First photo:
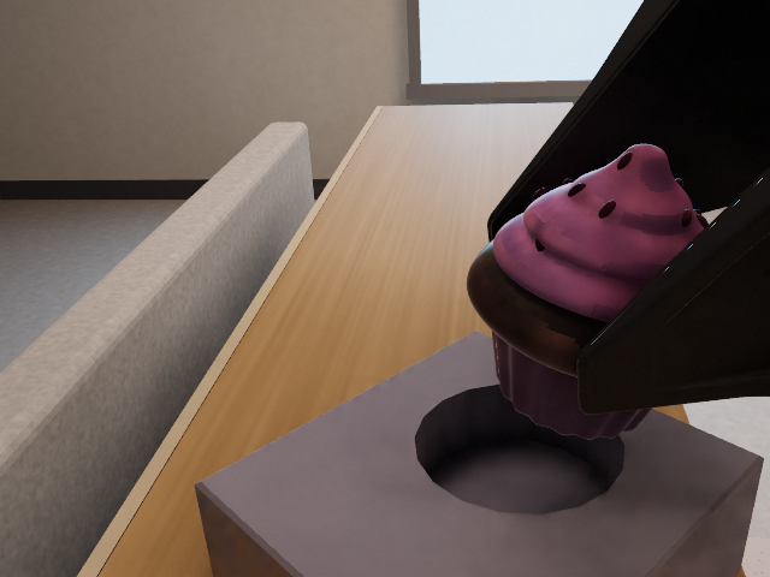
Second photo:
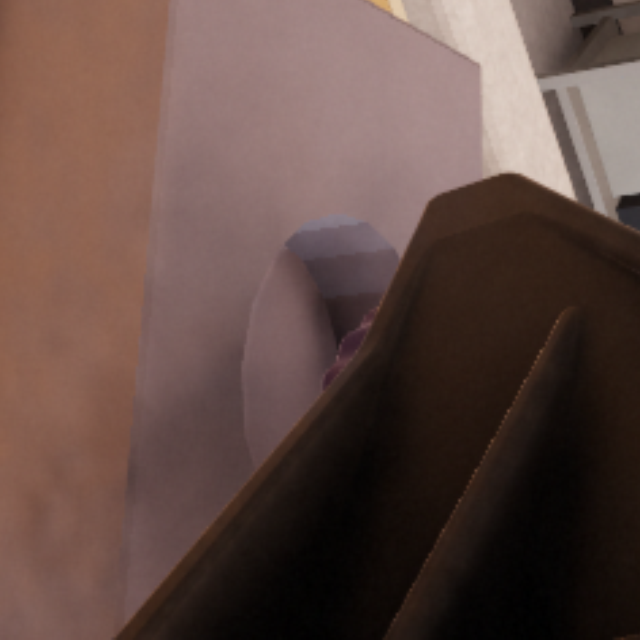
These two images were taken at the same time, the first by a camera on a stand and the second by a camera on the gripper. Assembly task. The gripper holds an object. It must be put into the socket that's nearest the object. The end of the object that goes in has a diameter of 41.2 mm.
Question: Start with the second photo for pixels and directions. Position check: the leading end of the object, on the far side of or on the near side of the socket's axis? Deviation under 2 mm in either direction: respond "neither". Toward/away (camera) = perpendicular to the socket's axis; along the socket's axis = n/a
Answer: Near side
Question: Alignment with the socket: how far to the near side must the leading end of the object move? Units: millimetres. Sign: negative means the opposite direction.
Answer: -8.4
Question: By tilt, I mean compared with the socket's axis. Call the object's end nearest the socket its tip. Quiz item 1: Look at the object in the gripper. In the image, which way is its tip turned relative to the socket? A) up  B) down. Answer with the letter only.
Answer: A
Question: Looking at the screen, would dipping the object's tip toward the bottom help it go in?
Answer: Yes
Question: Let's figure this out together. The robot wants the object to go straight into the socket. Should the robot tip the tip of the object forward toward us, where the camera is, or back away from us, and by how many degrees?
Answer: Forward toward us, 10 degrees.
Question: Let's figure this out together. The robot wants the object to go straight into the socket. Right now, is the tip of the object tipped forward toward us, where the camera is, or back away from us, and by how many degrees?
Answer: Back away from us, 10 degrees.
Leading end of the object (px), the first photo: (568, 393)
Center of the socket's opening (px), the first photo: (517, 441)
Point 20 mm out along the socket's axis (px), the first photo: (520, 366)
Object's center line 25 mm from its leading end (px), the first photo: (598, 295)
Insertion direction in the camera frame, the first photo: [0.05, 0.90, 0.44]
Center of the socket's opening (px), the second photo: (347, 379)
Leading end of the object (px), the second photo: (395, 425)
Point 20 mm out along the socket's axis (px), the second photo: (471, 367)
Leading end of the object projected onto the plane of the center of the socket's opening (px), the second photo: (313, 431)
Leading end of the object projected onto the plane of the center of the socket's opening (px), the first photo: (565, 441)
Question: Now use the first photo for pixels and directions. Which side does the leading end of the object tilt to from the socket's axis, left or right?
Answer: Left
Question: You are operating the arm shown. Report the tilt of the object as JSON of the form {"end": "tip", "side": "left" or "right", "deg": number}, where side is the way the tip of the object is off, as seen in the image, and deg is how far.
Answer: {"end": "tip", "side": "left", "deg": 10}
